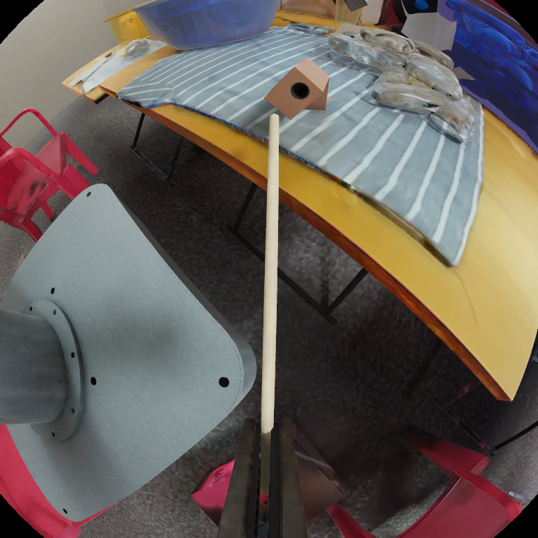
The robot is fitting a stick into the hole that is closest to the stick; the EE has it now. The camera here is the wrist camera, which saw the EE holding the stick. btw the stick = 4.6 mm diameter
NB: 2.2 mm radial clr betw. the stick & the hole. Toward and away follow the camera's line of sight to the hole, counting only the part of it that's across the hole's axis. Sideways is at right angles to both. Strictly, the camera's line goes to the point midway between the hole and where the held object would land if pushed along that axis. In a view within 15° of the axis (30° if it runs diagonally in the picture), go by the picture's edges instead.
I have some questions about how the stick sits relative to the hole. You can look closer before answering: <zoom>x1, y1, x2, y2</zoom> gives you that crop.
<zoom>220, 60, 330, 170</zoom>
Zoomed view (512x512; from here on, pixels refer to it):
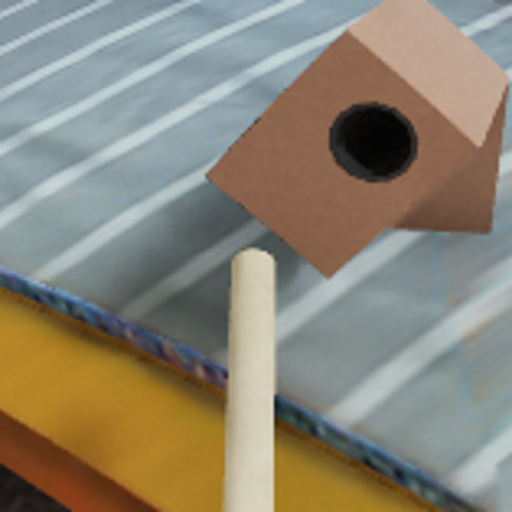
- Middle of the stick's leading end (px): (253, 258)
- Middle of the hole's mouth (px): (373, 142)
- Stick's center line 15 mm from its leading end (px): (251, 355)
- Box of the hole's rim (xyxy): [335, 108, 411, 176]
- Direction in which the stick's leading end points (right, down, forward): [0.02, -0.98, 0.20]
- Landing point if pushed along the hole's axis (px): (294, 206)

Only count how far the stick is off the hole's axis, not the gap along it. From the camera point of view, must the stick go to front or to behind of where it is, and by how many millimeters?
To front, 12.9 mm

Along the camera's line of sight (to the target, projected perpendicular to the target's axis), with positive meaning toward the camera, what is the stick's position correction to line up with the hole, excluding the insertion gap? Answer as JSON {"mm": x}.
{"mm": 12.9}

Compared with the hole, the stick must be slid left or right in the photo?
Right

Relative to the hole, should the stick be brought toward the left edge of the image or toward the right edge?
It should be brought toward the right edge.

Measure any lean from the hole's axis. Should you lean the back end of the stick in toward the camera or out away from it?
toward

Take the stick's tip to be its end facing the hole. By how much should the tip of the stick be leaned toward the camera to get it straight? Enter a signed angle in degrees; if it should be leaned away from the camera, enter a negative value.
-11.1°

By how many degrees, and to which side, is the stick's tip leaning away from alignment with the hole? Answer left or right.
22.2 degrees, left

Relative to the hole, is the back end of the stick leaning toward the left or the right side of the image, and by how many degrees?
Toward the right side, 22.2 degrees
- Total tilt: 24.6 degrees
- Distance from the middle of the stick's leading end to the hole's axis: 13.2 mm
